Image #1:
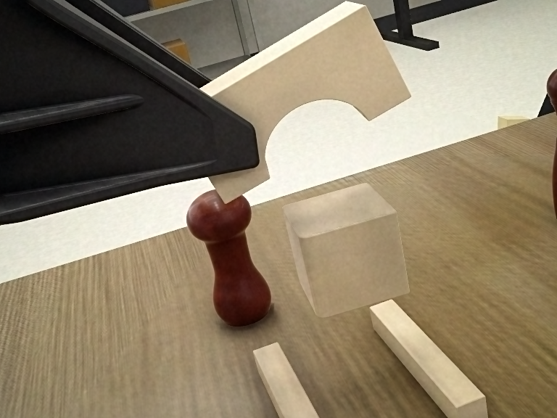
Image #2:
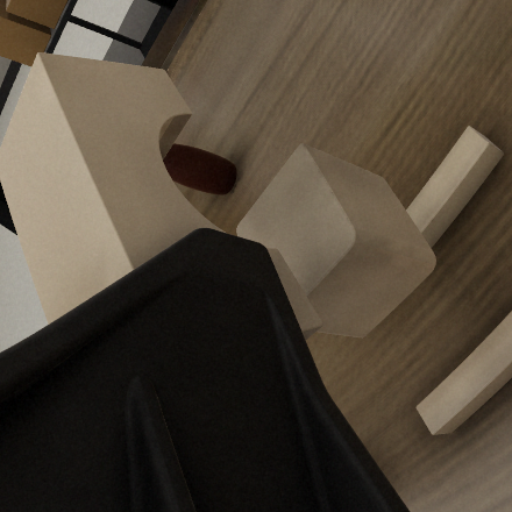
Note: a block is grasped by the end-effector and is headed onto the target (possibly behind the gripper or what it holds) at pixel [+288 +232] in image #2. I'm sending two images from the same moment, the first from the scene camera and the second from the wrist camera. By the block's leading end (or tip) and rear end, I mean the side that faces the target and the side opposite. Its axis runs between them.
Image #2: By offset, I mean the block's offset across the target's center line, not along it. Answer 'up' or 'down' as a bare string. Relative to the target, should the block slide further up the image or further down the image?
up
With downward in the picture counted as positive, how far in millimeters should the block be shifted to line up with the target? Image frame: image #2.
-4.3 mm
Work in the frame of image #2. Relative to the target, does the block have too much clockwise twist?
Yes.
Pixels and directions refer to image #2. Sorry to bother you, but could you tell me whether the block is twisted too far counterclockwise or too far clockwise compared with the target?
Clockwise
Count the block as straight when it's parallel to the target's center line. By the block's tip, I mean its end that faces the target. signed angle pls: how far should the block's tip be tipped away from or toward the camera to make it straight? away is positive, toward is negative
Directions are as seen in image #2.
-10°
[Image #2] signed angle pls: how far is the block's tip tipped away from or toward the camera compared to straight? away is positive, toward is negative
+10°
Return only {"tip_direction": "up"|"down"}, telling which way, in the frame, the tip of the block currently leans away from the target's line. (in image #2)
{"tip_direction": "up"}
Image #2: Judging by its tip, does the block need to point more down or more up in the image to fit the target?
down
